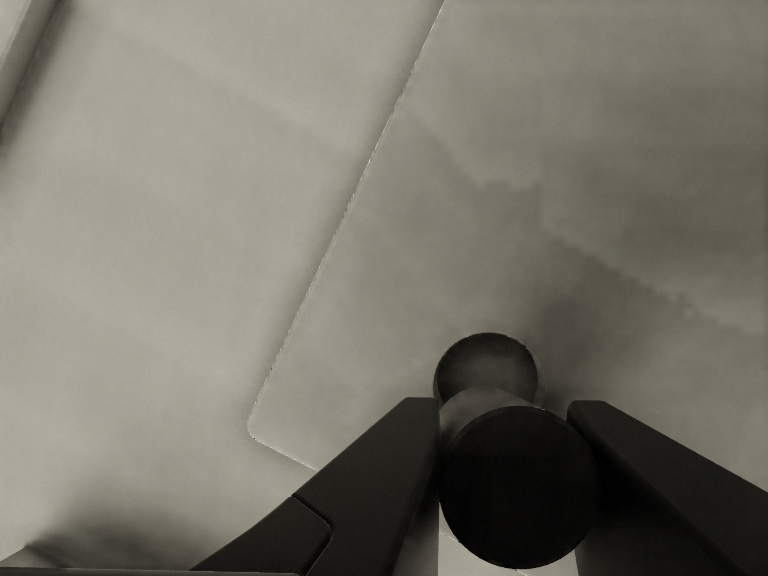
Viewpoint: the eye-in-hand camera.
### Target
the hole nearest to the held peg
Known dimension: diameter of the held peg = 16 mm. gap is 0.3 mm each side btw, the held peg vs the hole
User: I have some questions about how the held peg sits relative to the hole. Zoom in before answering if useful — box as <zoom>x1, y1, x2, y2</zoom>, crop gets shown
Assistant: <zoom>370, 216, 730, 576</zoom>
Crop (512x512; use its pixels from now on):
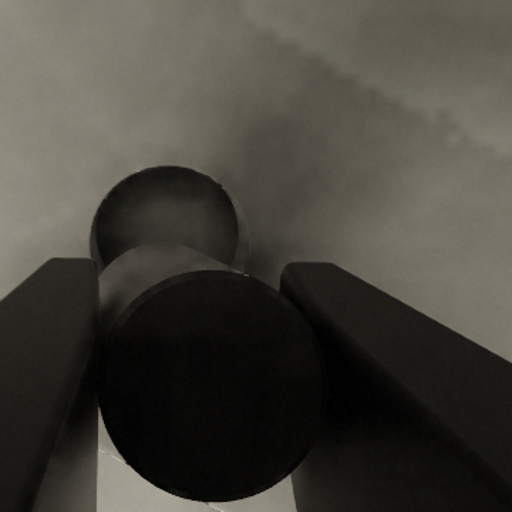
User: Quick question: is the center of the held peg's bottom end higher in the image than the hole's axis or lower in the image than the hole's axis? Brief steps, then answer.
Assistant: Leading end at (162, 317), hole at (168, 243)
Gap along the axis ≈ 1.1 mm
Pushed straight in, it lands at (162, 315)
Its miss has a component of 71.9 px toward the bottom of the picture
Scale that way ≈ 9.27 px/mm
Offset = 71.9 / 9.27 = 7.8 mm
=> Lower
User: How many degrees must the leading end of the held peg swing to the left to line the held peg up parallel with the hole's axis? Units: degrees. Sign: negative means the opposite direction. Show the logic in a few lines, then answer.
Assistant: Leading end at (162, 317)
30 mm back along its center line: (187, 352)
If it were straight, that would be at (166, 375)
The difference has a component of 21.1 px to the right
At about 11.99 px/mm, that's 21.1 / 11.99 = 1.8 mm
Its rear end leans asin(1.8 / 30) = 3° that way, so its leading end points to the left
=> -3
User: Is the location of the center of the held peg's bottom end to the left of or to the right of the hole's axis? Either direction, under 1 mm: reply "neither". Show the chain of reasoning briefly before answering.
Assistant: Leading end at (162, 317), hole at (168, 243)
Gap along the axis ≈ 1.1 mm
Pushed straight in, it lands at (162, 315)
Its miss has a component of 6.9 px to the left
Scale that way ≈ 9.32 px/mm
Offset = 6.9 / 9.32 = 0.7 mm
=> neither
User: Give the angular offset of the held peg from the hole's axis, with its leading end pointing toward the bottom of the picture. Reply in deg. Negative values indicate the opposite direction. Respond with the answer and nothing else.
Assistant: 4
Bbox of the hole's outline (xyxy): [91, 166, 247, 321]
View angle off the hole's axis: 6°
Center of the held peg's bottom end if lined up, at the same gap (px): (169, 244)
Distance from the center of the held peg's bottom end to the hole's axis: 7.8 mm
